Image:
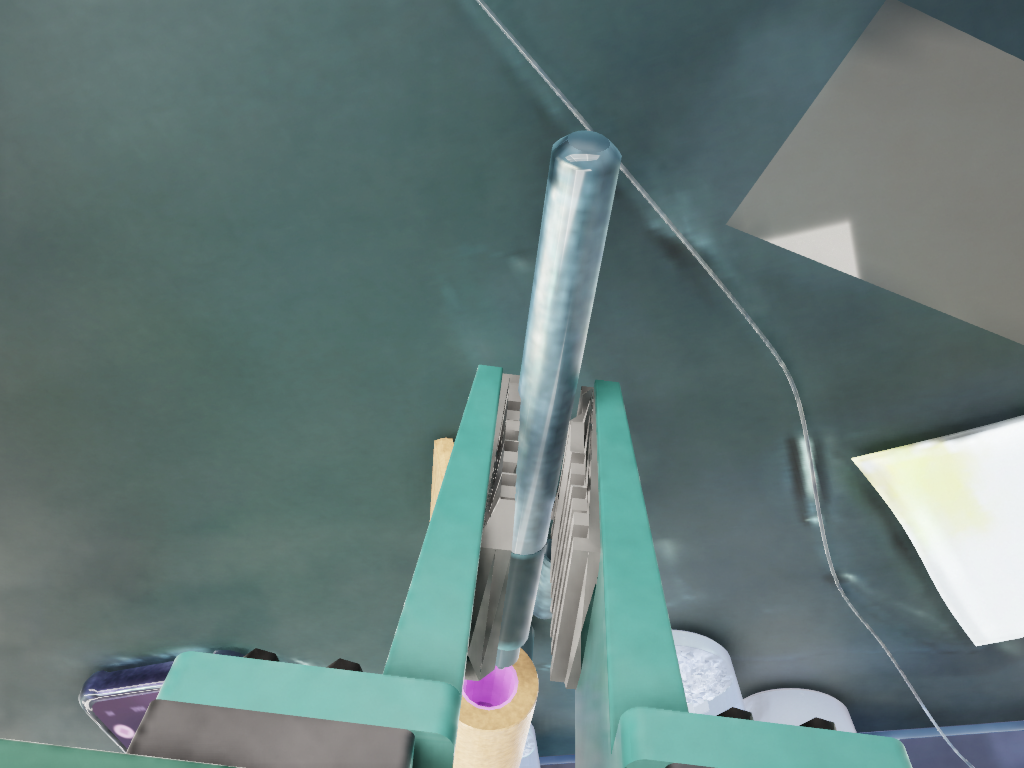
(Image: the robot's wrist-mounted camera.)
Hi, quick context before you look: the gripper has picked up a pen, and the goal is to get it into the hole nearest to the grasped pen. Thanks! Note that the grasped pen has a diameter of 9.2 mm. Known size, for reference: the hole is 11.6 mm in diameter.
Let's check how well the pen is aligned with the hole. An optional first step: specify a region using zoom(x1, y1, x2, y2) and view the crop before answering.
zoom(420, 588, 600, 768)
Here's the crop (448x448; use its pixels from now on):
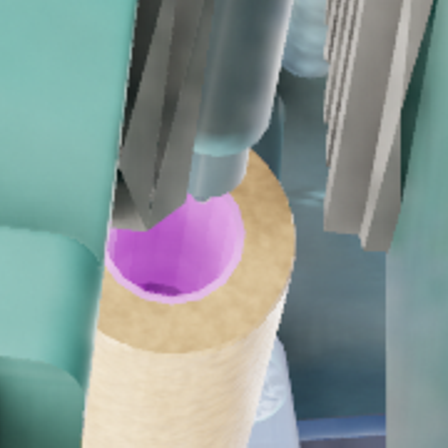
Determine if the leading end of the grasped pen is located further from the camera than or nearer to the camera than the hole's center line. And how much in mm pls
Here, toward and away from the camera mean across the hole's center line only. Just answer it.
further, 1 mm
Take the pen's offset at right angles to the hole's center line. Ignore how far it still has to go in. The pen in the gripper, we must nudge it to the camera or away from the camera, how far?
To the camera, 1 mm.
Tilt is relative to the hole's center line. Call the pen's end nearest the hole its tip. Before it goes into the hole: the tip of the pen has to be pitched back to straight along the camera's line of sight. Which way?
Away from the lens
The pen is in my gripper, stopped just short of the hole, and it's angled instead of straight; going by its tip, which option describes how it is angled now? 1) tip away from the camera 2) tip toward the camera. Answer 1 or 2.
2
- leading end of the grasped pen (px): (200, 197)
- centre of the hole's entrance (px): (170, 232)
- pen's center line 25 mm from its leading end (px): (229, 28)
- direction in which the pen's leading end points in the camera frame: [-0.10, 0.72, 0.68]
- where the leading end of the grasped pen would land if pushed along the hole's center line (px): (194, 229)
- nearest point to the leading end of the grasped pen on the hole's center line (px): (176, 199)
